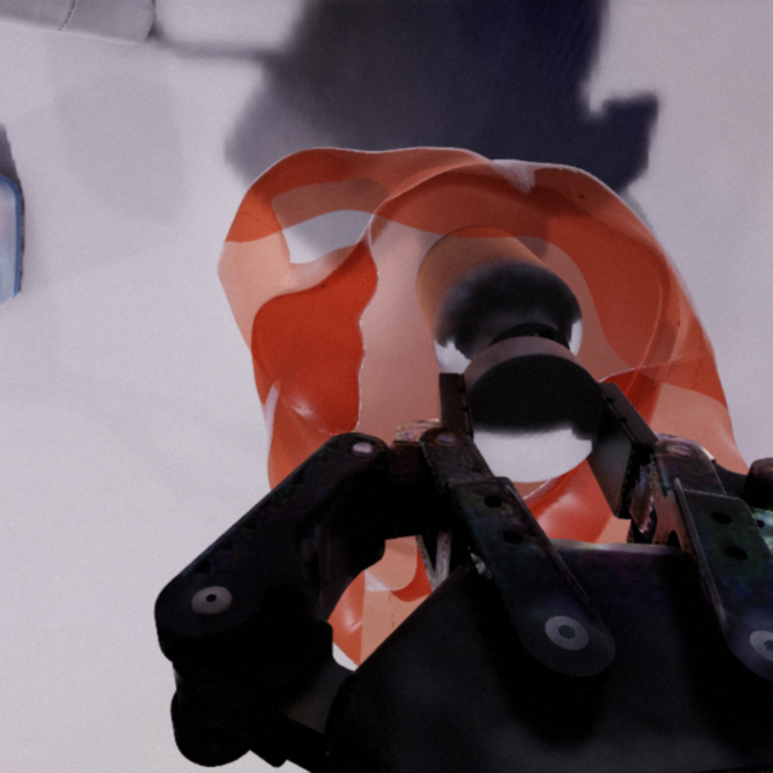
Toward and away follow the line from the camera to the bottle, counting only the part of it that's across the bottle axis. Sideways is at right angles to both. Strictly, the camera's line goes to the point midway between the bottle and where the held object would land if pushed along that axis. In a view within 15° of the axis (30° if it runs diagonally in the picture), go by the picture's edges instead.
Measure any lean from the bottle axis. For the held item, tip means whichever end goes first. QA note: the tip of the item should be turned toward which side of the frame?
Left

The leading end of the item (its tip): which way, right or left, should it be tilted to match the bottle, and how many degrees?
Left, 2.6°

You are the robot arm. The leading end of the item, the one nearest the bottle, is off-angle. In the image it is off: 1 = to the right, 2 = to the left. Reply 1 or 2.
1

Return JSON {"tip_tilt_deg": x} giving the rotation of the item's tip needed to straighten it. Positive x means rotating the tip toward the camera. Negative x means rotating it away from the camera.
{"tip_tilt_deg": 7.1}

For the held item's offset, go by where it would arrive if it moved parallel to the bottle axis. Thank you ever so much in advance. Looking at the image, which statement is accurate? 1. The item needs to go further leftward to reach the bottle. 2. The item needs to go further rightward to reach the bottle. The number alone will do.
2

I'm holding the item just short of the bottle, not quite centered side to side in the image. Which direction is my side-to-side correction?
Rightward.

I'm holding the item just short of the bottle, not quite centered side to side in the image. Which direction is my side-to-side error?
Leftward.

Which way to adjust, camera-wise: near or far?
Far.
